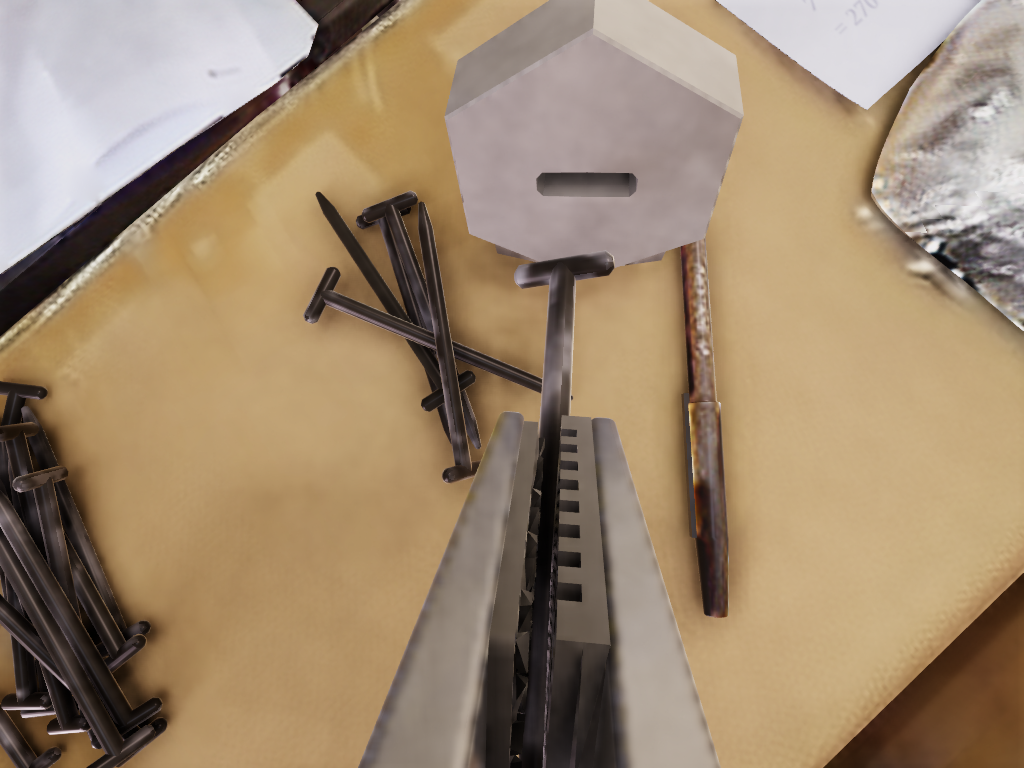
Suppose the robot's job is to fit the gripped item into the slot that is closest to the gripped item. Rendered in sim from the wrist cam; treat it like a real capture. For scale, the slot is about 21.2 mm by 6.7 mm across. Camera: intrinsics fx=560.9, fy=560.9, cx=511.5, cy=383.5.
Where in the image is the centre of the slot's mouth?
(586, 184)

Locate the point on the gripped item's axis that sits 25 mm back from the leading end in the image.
(557, 372)

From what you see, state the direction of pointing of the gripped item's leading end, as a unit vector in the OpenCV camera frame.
[0.09, -0.88, 0.46]

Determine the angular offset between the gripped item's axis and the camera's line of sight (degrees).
50

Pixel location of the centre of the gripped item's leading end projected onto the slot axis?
(581, 261)

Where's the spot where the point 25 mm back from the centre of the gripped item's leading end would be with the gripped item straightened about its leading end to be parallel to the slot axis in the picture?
(555, 372)

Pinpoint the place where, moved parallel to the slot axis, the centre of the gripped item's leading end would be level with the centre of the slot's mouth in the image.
(569, 184)

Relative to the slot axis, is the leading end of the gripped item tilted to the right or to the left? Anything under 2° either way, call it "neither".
neither

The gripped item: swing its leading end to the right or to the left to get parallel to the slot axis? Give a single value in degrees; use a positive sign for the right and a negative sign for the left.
1

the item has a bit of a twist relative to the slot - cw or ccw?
ccw

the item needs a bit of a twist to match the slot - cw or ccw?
cw

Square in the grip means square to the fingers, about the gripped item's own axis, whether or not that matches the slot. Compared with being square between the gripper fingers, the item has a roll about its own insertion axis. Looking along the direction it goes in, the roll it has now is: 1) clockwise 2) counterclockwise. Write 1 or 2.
2

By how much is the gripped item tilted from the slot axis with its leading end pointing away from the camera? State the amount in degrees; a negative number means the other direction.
0

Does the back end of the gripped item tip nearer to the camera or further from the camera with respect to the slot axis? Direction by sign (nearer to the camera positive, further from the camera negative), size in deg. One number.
0
